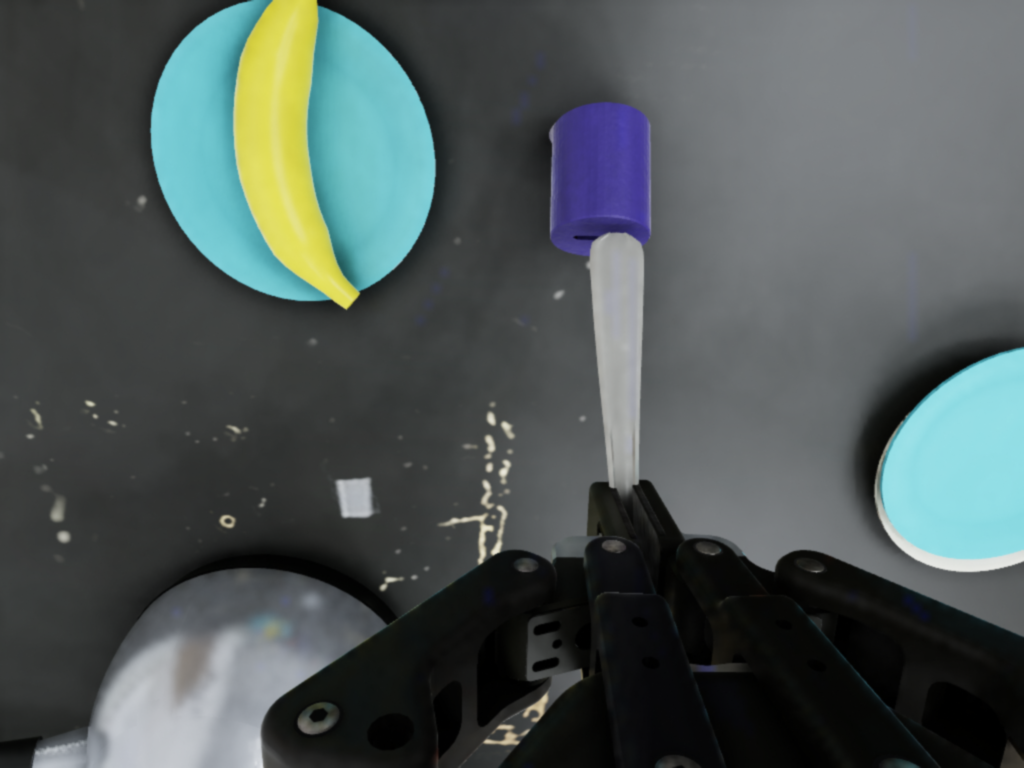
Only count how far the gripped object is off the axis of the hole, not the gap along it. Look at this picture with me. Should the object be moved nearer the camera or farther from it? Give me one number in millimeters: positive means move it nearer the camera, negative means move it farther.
-10 mm
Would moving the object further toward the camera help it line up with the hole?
No
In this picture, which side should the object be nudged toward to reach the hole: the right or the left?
It should be nudged toward the left.
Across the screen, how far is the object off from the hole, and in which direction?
5 mm to the right
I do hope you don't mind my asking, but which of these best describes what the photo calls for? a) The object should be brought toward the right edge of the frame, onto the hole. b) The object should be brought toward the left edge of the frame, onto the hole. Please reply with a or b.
b
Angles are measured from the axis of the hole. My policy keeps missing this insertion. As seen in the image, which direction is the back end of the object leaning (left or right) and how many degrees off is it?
Right, 1.6 degrees
